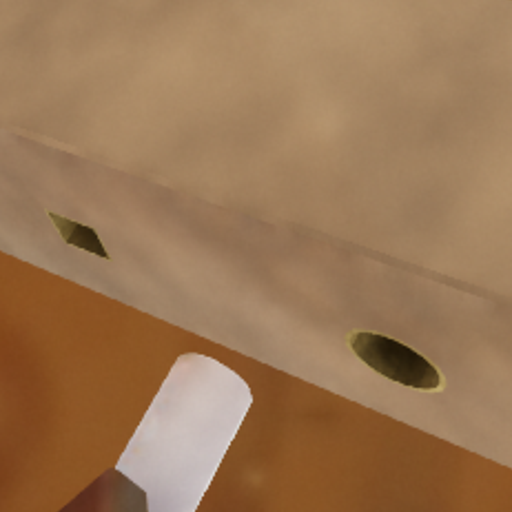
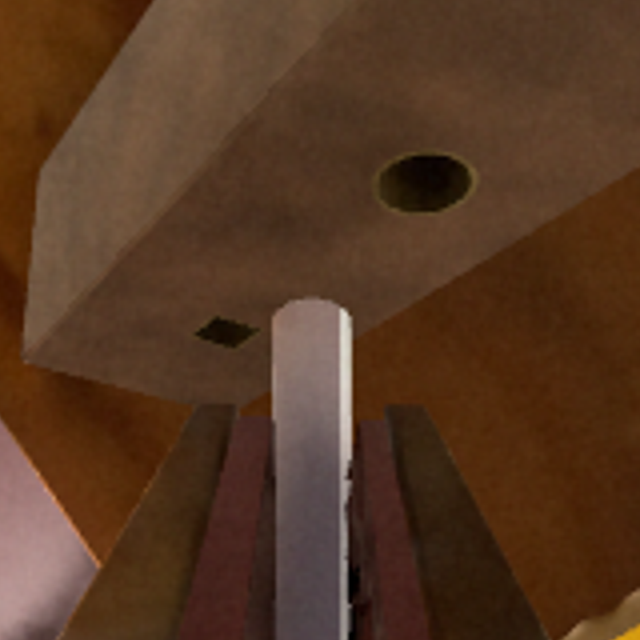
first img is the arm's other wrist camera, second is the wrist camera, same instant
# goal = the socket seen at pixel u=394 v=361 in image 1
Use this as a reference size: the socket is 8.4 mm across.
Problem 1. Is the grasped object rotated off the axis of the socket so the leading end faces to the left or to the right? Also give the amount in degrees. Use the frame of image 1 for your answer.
0°
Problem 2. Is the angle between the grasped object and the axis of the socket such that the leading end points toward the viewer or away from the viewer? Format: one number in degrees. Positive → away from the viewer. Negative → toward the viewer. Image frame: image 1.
0
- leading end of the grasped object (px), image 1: (217, 374)
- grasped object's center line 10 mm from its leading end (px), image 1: (158, 481)
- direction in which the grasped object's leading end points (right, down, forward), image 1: [0.49, -0.71, 0.51]
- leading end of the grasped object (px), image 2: (311, 315)
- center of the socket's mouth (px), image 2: (423, 185)
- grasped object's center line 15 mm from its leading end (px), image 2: (310, 464)
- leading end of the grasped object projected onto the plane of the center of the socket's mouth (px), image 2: (312, 237)
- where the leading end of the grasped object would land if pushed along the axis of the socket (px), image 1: (261, 293)
